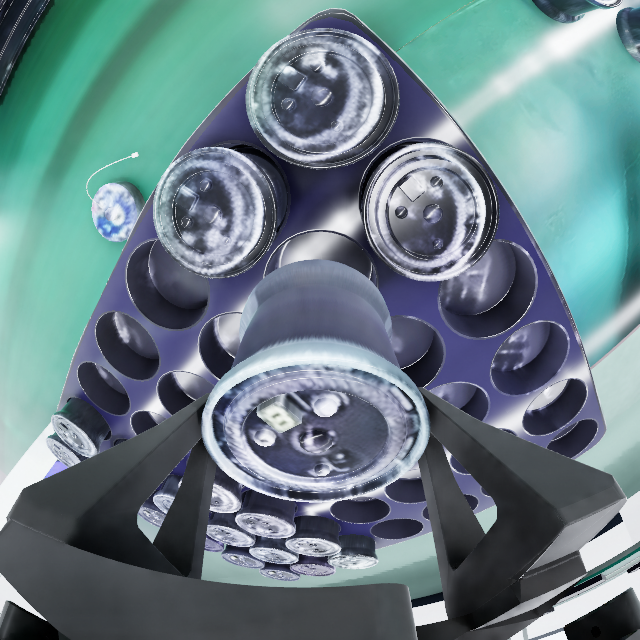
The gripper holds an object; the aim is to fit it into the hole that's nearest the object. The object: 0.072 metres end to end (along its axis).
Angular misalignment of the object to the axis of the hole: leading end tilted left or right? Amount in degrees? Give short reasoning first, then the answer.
Leading end at (315, 327)
50 mm back along its center line: (315, 400)
If it were straight, that would be at (302, 399)
The difference has a component of 13.1 px right
At about 2.8 px/mm, that's 13.1 / 2.8 = 4.7 mm
Its tail end leans asin(4.7 / 50) = 5° that way, so its leading end points left
So: Left, 5°

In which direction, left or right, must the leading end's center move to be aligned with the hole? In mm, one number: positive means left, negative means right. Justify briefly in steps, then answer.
Leading end at (315, 327), hole at (320, 286)
Gap along the axis ≈ 58.9 mm
Pushed straight in, it lands at (324, 280)
Its miss has a component of 2.8 px right
Scale that way ≈ 1.55 px/mm
Offset = 2.8 / 1.55 = 1.8 mm
So: 1.8

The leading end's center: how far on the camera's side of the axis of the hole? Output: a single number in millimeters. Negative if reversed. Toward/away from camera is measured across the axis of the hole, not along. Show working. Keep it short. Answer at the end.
Leading end at (315, 327), hole at (320, 286)
Gap along the axis ≈ 58.9 mm
Pushed straight in, it lands at (324, 280)
Its miss has a component of 6.6 px towards the camera
Scale that way ≈ 1.42 px/mm
Offset = 6.6 / 1.42 = 4.6 mm
So: 4.6
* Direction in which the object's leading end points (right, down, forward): [-0.01, -0.50, 0.86]
